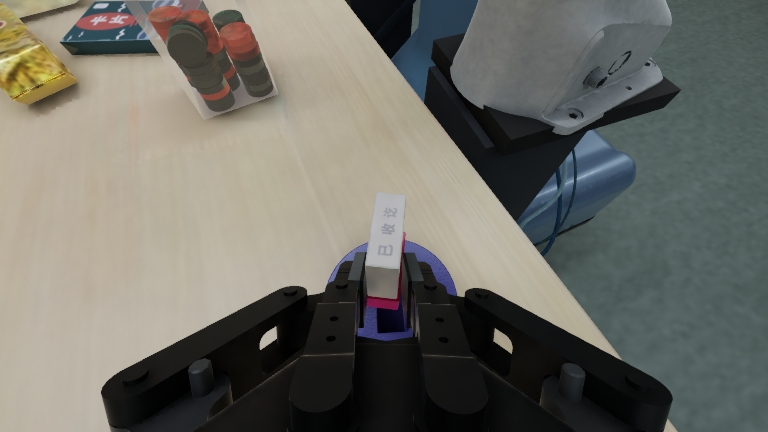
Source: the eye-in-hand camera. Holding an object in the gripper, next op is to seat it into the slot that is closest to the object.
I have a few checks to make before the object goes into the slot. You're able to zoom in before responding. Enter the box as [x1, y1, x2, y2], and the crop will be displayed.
[290, 170, 490, 370]
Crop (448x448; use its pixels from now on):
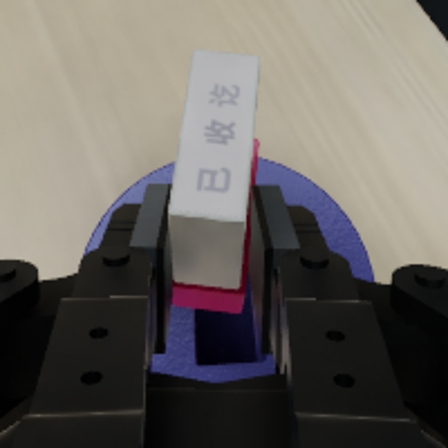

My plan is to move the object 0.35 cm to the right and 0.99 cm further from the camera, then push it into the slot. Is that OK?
No. That move goes the wrong way. Tilt the object's top 2.1 deg further from the camera, pivoting on its leading end. Roll it 10.0 deg anticlockwise, as seen from its top. Shift the object 0.35 cm to the right and 0.99 cm nearer to the camera. Then slide it straight in.

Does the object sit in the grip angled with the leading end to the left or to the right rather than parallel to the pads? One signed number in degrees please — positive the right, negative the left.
+0.4

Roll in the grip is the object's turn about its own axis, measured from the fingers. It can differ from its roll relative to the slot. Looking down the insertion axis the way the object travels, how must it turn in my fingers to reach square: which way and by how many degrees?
Counterclockwise, 6.1 degrees

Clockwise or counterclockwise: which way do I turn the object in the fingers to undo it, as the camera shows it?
counterclockwise
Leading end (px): (214, 235)
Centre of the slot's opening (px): (225, 288)
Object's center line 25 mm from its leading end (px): (215, 204)
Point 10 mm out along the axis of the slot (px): (226, 278)
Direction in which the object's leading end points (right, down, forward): [0.00, 0.47, 0.89]

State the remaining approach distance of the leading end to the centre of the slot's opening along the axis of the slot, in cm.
Can't tell exactly from nearly end-on: about 0.80 to 2.90 cm. A side view would help.
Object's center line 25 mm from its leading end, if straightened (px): (214, 200)
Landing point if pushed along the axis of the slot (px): (214, 252)
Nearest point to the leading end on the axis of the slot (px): (226, 273)
